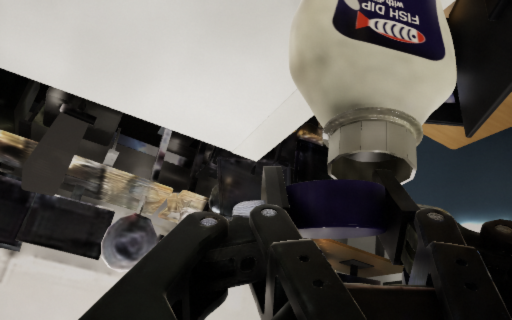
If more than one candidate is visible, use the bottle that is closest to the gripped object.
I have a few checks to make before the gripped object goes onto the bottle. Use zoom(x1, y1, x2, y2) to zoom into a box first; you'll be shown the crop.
zoom(200, 30, 490, 320)
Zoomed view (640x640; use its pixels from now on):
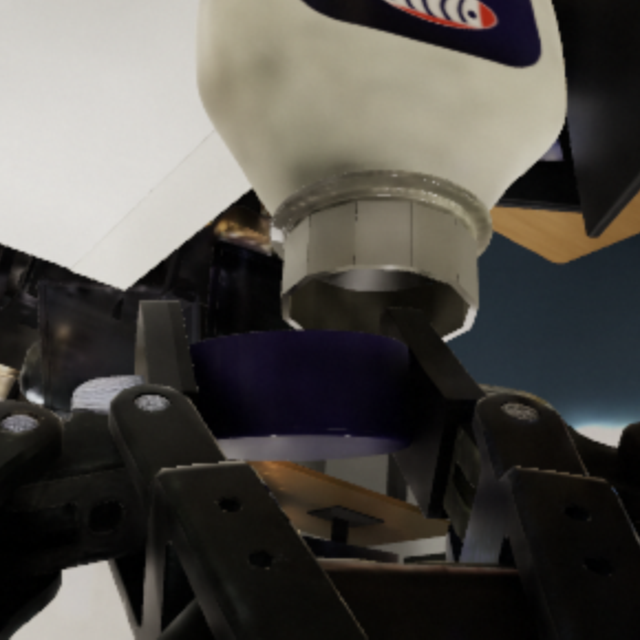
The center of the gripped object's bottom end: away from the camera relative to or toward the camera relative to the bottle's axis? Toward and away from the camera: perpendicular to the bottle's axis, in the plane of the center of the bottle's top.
Toward
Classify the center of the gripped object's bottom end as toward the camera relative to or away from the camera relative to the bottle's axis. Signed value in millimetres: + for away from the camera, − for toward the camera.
-5
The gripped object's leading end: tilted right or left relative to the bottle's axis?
Left
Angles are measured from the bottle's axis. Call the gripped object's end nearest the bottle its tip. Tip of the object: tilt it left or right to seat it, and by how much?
Right by 5°
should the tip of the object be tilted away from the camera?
yes
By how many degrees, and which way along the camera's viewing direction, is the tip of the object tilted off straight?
12° toward the camera
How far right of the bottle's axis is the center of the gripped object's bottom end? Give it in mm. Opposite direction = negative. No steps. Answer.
-15
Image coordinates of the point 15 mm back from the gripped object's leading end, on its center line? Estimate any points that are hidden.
[290, 438]
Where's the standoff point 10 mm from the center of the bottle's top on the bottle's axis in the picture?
[375, 362]
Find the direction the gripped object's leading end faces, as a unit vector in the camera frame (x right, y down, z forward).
[0.02, -0.96, 0.29]
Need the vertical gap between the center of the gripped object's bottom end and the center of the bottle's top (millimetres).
11 mm
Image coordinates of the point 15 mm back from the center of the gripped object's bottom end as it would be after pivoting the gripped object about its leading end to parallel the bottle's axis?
[282, 434]
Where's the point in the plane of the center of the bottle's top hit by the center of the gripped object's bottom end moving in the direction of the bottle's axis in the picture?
[292, 296]
